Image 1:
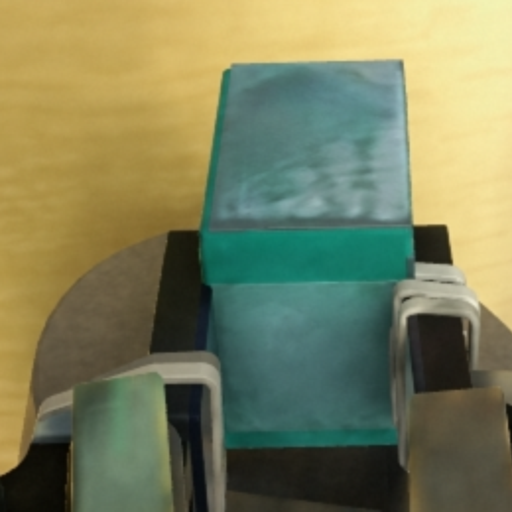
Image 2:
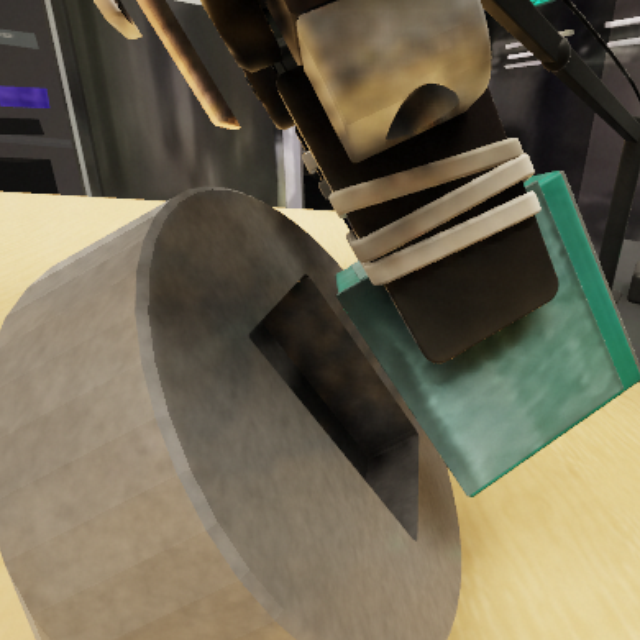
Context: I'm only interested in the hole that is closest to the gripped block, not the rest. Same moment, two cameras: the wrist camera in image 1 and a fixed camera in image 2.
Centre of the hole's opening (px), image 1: [309, 390]
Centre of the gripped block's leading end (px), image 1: [322, 351]
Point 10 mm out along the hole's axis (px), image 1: [324, 340]
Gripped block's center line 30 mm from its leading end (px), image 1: [312, 183]
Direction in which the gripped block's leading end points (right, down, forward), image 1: [0.03, 0.84, 0.54]
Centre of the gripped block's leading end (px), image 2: [396, 380]
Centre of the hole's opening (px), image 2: [358, 399]
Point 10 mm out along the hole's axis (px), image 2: [407, 374]
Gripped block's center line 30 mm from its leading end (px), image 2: [536, 293]
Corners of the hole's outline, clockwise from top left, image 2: [306, 271], [419, 434], [417, 545], [247, 335]
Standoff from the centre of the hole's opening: 7.7 mm
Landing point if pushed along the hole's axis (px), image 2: [358, 400]
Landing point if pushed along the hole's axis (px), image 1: [311, 390]
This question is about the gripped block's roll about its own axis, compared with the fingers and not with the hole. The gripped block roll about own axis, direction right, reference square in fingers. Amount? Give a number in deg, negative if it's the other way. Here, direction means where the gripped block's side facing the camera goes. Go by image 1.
-1
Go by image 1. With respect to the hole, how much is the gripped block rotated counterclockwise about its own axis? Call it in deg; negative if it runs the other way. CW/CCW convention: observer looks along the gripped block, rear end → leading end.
-2
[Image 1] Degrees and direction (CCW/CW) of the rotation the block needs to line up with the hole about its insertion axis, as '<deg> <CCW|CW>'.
2 CCW
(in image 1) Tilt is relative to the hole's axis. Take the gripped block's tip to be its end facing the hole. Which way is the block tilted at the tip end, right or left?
Right
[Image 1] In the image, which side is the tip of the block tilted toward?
Right
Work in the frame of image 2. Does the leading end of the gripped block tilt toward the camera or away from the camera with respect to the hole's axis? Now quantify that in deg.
Toward, 14°
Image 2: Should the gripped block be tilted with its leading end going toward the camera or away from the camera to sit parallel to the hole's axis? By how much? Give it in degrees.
Away, 14°
